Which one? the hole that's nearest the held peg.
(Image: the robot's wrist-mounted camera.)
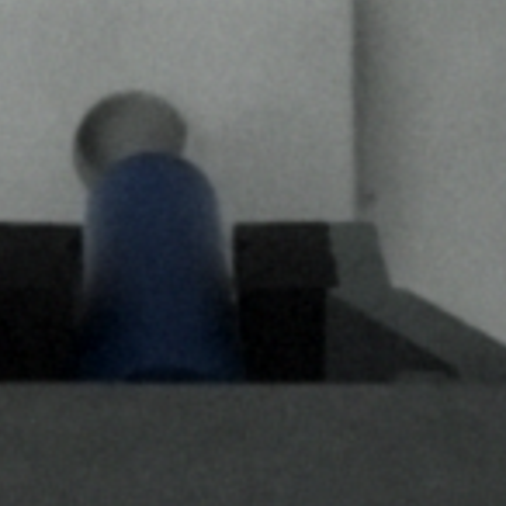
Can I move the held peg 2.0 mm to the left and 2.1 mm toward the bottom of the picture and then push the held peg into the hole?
Not yet. Swing the held peg's back end 9 degrees toward the top of the picture, pivoting on its leading end. Then make that move, and guide it straight in.
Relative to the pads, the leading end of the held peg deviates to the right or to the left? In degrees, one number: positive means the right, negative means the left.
-2
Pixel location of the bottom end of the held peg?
[152, 215]
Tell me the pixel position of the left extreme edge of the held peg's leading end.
[83, 216]
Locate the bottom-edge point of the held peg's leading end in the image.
[152, 280]
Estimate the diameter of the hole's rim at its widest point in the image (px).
119 px
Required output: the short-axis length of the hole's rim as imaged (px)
116 px
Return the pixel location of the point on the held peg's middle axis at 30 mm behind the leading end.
[158, 343]
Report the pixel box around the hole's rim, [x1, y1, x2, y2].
[74, 91, 191, 210]
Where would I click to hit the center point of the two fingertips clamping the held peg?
[158, 281]
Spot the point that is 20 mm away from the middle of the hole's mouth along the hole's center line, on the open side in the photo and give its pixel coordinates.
[133, 187]
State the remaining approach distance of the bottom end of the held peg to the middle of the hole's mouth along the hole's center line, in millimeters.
Unclear from nearly end-on: about 37 to 62 mm. A look from the side would settle it.
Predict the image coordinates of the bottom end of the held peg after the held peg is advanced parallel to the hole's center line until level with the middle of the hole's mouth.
[146, 136]
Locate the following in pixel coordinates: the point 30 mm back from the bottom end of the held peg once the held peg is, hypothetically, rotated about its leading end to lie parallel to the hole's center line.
[158, 298]
